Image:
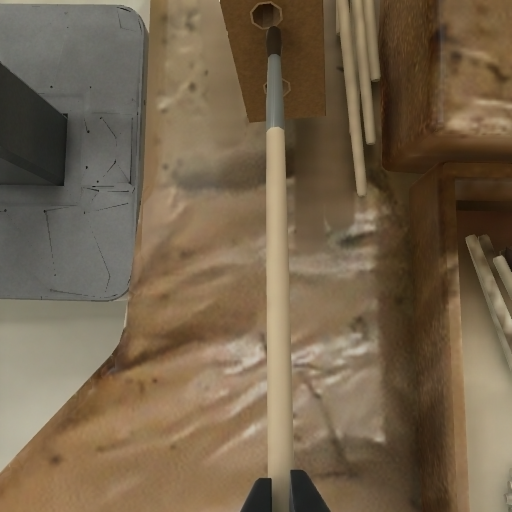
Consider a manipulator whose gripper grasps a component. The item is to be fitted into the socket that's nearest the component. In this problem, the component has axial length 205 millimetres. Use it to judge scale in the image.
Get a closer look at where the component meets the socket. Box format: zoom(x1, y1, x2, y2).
zoom(220, 0, 320, 100)
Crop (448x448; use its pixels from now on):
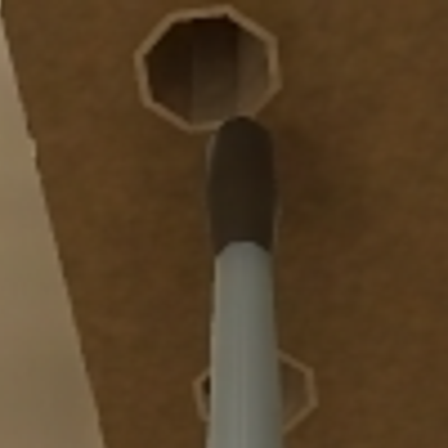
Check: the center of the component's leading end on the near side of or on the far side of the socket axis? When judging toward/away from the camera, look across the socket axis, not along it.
Far side
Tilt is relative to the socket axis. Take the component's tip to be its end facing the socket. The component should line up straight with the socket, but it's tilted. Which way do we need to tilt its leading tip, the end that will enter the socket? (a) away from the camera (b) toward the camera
b
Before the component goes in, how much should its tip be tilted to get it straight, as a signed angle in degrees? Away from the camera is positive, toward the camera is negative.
-4°
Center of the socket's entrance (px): (207, 71)
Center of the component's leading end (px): (240, 115)
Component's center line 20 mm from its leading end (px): (243, 280)
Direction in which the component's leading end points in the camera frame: [0.00, -0.88, 0.48]
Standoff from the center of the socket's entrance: 1.2 mm
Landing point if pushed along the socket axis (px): (240, 105)
